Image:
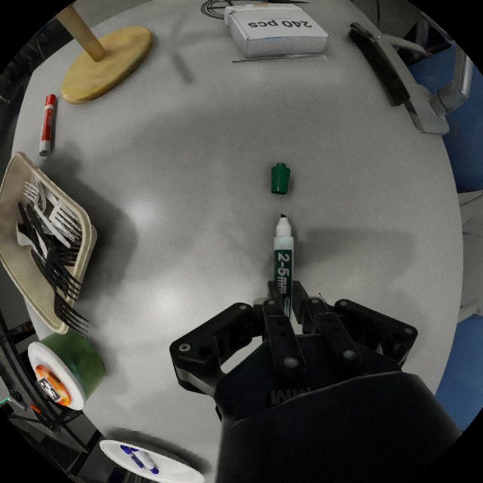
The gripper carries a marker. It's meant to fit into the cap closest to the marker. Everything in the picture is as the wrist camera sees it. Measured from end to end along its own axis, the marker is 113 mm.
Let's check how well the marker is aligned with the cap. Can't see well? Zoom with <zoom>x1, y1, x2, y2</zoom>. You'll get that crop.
<zoom>230, 160, 330, 260</zoom>
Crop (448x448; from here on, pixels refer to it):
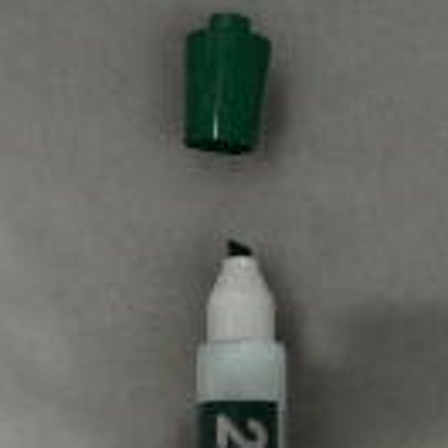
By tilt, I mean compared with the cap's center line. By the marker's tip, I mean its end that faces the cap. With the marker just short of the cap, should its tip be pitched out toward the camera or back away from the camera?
Out toward the camera
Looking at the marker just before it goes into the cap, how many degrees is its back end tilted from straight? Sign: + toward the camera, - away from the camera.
+10°
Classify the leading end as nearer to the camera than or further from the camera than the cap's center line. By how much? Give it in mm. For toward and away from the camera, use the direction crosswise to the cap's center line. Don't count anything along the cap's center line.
Hard to tell from this view: probably between 7.0 mm nearer and 8.0 mm further. I'd look again from closer, or from another side.
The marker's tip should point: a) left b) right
b
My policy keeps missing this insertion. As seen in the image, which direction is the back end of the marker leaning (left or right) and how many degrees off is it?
Right, 6 degrees
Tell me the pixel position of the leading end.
(235, 238)
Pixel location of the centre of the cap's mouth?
(220, 146)
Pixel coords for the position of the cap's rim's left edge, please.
(187, 144)
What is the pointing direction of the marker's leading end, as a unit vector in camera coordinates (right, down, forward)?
[0.03, -0.99, 0.14]
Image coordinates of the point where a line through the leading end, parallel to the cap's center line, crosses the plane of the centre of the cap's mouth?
(242, 146)
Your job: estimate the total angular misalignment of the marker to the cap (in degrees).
12°
